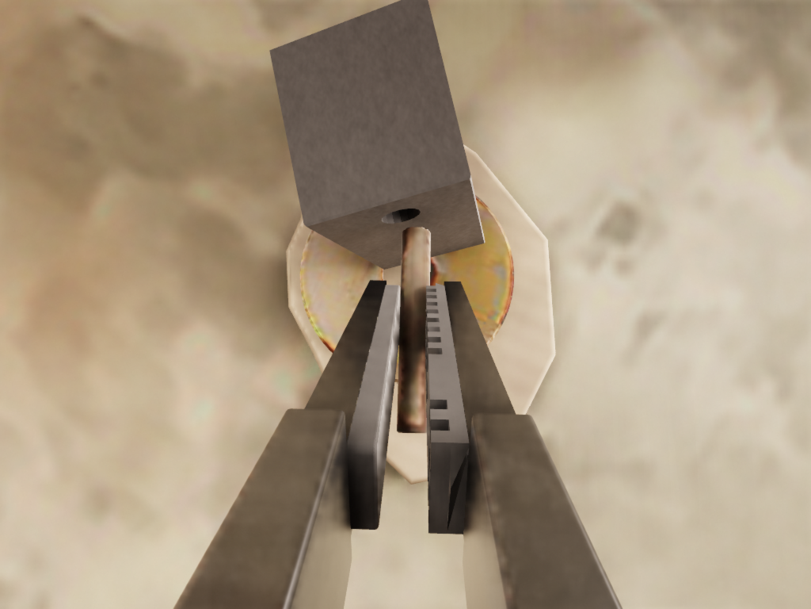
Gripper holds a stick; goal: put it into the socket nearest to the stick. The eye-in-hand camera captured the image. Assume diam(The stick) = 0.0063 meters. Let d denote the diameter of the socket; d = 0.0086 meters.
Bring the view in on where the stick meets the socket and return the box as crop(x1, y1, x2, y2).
crop(320, 160, 510, 350)
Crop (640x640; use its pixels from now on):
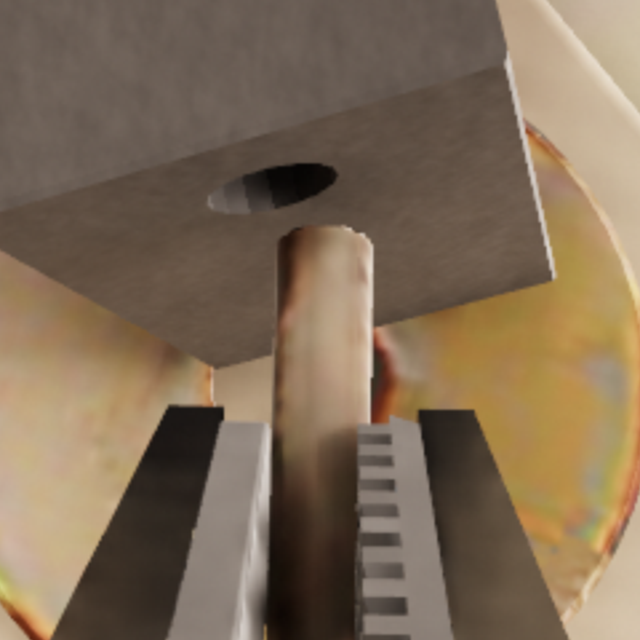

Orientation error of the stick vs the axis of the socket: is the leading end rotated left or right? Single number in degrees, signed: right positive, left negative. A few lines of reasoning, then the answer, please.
Leading end at (324, 242)
20 mm back along its center line: (318, 536)
If it were straight, that would be at (390, 536)
The difference has a component of 69.7 px left
At about 15.59 px/mm, that's 69.7 / 15.59 = 4.5 mm
Its rear end leans asin(4.5 / 20) = 13° that way, so its leading end points right
Final answer: 13

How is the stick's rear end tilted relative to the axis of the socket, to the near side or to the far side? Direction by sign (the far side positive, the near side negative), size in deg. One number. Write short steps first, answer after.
If it were straight, the stick would be seen about 75° from end-on
It's seen about 66° from end-on
Its rear end leans 75 - 66 = 9° to the near side, so its leading end points to the far side
Final answer: -9

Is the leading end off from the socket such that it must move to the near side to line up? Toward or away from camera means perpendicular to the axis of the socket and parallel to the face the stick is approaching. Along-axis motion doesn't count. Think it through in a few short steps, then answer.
Leading end at (324, 242), socket at (272, 189)
Gap along the axis ≈ 3.4 mm
Pushed straight in, it lands at (313, 194)
Its miss has a component of 14.1 px to the far side
Scale that way ≈ 4.59 px/mm
Offset = 14.1 / 4.59 = 3.1 mm
Final answer: Yes

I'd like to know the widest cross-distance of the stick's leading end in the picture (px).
96

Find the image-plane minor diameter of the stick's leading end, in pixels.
39

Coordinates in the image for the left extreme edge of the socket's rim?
(206, 204)

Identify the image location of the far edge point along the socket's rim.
(277, 208)

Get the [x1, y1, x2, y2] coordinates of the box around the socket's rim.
[207, 163, 336, 213]

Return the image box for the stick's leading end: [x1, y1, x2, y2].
[276, 222, 372, 261]

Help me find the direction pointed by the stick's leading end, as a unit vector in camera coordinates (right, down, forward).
[0.02, -0.97, 0.25]

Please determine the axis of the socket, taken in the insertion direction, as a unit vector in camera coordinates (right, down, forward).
[-0.21, -0.97, 0.12]

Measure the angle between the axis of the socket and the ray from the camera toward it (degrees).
73

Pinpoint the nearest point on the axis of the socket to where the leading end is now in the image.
(283, 238)
